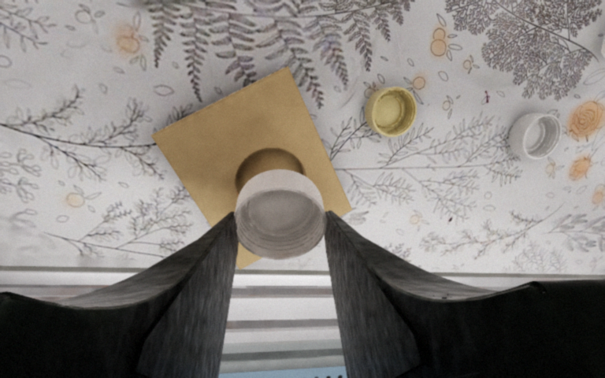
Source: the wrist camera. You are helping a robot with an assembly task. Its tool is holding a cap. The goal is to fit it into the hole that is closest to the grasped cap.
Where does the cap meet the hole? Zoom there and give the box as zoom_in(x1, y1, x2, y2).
zoom_in(180, 100, 360, 280)
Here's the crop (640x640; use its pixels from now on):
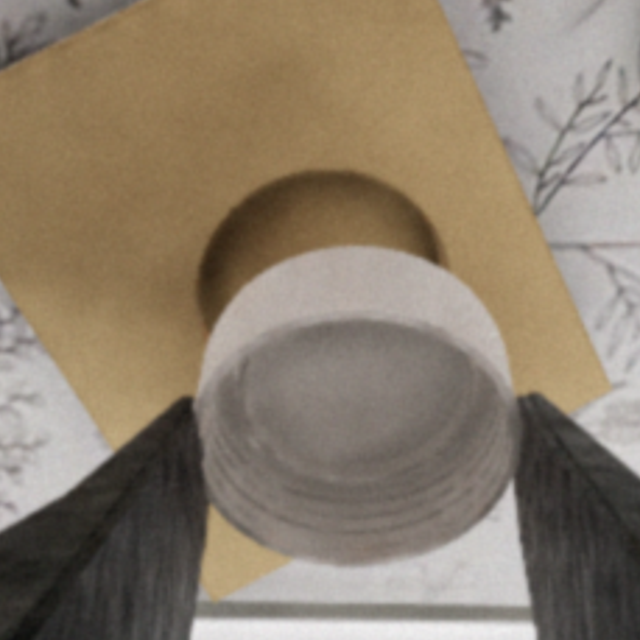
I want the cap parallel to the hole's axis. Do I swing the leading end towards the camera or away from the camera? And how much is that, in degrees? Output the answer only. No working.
12° away
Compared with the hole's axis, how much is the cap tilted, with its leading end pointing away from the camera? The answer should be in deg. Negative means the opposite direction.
-12
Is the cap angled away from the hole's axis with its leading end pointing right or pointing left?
Right
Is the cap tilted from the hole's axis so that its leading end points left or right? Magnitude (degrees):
13° right
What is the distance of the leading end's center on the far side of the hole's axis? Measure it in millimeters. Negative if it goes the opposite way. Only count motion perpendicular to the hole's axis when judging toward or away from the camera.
0.6
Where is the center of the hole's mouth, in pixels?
[326, 296]
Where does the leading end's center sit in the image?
[356, 369]
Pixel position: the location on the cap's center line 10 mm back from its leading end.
[357, 416]
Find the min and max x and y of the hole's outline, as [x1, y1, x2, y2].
[195, 169, 451, 415]
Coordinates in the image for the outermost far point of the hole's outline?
[371, 405]
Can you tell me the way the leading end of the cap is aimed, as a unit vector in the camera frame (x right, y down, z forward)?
[-0.07, -0.55, 0.83]
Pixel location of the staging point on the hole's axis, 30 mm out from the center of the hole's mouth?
[352, 359]
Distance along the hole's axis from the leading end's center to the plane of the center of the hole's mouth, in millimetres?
32.7 mm
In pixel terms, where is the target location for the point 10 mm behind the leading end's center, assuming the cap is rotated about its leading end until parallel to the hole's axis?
[367, 397]
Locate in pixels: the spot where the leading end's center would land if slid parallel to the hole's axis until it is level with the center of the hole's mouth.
[327, 300]
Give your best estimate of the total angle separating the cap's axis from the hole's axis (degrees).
17
